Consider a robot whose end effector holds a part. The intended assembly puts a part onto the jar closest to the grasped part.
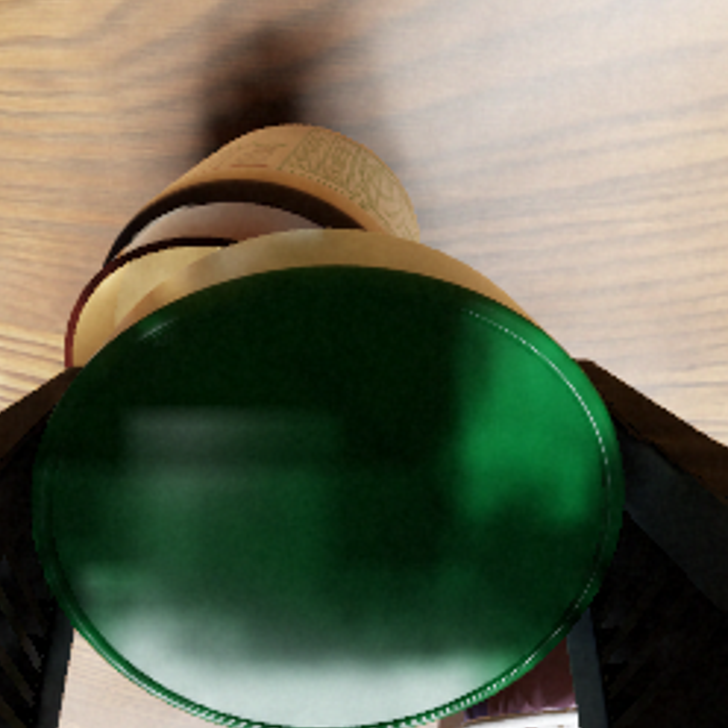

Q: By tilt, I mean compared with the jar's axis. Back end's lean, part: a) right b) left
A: a
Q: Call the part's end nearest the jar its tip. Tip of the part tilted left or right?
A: Left
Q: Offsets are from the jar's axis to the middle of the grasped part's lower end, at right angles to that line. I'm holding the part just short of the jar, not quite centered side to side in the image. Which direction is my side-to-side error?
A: Rightward.
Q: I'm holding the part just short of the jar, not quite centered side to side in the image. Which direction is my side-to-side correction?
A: Leftward.
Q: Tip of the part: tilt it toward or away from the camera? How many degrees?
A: Toward, 13°
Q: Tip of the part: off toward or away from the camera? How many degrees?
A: Away, 13°
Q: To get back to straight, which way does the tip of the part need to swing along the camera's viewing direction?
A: Toward the camera
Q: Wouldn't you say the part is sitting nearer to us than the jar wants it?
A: Yes
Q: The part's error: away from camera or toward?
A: Toward the camera.
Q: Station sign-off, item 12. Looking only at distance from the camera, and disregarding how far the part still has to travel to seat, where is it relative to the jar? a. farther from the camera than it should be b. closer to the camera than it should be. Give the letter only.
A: b
